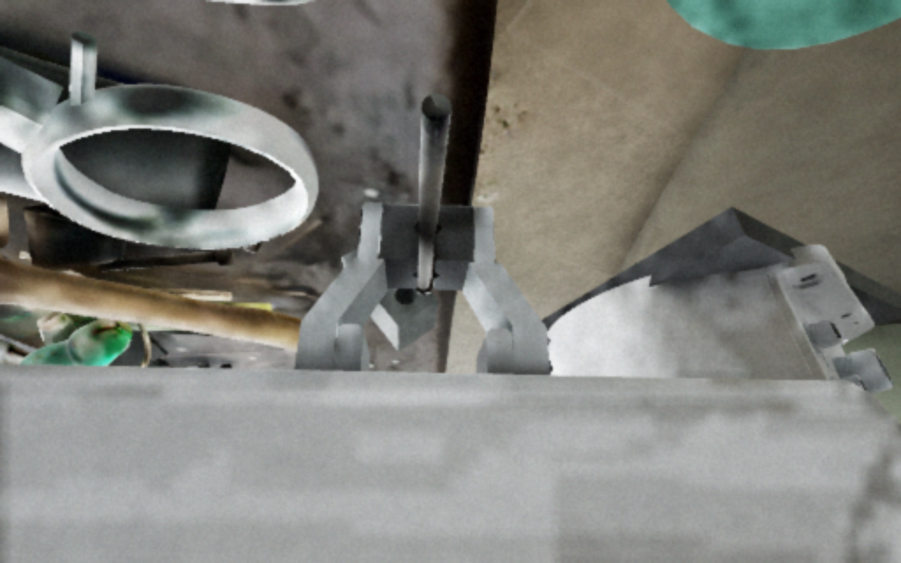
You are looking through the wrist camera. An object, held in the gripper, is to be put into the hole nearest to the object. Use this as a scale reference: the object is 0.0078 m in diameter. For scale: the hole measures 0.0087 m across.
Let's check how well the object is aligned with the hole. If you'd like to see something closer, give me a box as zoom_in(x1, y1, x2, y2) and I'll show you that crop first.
zoom_in(320, 200, 500, 380)
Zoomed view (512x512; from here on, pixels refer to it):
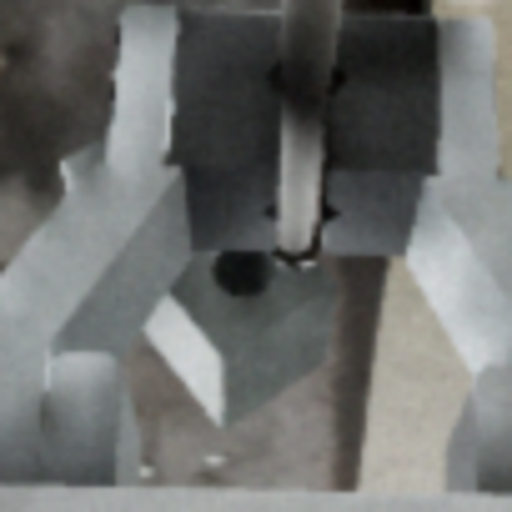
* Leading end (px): x=293, y=243
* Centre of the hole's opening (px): x=243, y=269
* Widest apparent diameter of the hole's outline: 63 px
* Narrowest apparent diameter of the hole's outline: 55 px
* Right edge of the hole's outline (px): x=275, y=270
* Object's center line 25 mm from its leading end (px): x=296, y=202
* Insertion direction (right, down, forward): [-0.07, 0.49, 0.87]
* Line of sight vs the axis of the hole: 28 degrees
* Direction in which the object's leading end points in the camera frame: [-0.07, 0.21, 0.98]
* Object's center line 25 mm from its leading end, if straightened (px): x=299, y=146
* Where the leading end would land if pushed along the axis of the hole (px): x=293, y=250

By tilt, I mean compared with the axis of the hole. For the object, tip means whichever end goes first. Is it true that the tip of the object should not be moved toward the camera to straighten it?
No

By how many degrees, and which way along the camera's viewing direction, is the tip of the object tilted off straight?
18° away from the camera

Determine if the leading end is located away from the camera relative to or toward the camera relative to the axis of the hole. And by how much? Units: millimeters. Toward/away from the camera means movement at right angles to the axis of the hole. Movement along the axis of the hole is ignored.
Away, 3.4 mm

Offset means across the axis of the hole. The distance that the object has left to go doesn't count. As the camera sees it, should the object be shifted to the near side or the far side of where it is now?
the near side
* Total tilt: 18 degrees
